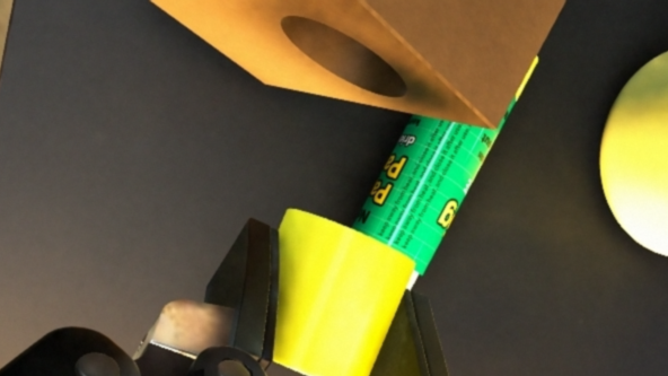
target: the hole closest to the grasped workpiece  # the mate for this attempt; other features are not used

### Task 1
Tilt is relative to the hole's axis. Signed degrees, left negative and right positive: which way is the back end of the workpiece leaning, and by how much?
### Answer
+5°
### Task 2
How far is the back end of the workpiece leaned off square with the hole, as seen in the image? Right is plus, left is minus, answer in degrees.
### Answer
5°
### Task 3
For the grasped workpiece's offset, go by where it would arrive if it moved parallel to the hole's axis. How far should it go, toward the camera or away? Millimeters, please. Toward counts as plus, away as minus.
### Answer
-10 mm
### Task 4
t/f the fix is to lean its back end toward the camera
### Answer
false
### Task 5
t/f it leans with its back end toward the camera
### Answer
true
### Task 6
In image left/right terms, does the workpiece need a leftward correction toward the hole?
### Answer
Yes
